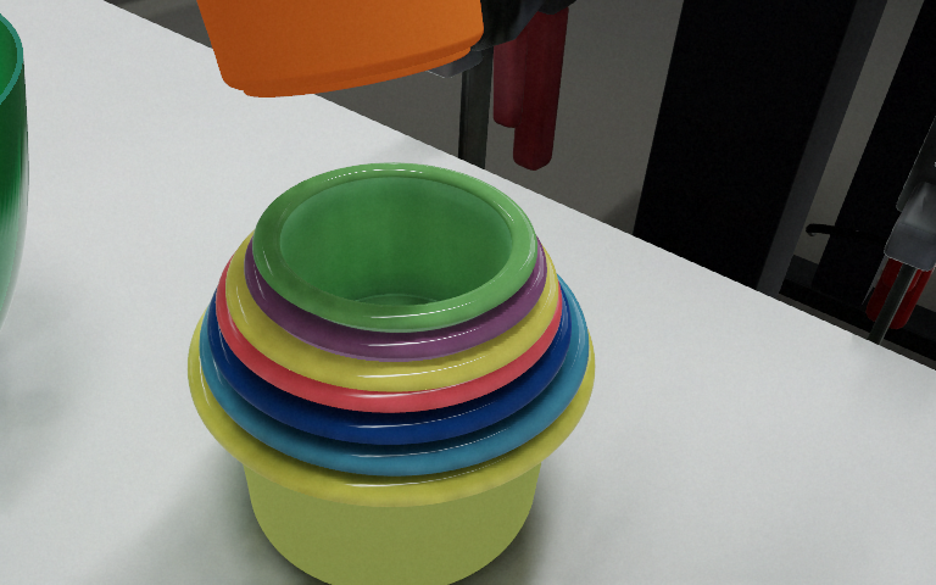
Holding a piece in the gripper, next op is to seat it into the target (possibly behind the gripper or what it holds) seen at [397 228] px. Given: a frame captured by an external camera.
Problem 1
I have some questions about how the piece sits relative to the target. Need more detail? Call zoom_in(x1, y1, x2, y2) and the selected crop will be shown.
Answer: zoom_in(60, 0, 590, 530)
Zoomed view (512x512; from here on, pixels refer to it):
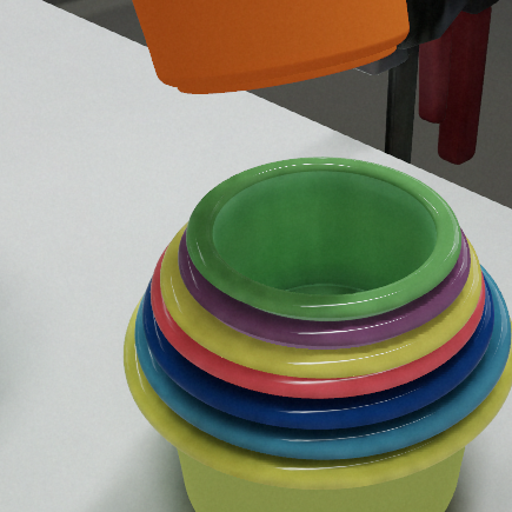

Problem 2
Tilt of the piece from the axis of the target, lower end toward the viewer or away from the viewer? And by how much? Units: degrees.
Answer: Toward, 15.5°

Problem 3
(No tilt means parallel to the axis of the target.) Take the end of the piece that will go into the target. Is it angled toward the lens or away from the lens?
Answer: Toward the lens

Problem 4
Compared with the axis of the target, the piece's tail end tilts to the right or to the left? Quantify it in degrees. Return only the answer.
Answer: Left, 11.5°

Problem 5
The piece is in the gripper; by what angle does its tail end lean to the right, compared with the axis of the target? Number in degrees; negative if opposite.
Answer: -11.5

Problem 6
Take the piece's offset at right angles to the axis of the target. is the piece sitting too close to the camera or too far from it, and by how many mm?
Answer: too close to the camera, 6.4 mm

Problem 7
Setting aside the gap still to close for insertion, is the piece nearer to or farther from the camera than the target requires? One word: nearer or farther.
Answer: nearer

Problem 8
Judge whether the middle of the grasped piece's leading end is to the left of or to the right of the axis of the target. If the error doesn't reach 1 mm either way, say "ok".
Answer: Left
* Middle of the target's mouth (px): (325, 221)
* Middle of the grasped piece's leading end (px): (287, 67)
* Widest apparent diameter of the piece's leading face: 242 px
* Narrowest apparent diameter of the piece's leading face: 32 px
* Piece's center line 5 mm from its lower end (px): (281, 36)
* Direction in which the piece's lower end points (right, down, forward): [0.16, 0.90, 0.40]
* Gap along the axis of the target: 35.1 mm
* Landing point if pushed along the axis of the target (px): (291, 239)
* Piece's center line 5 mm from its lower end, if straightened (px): (287, 37)
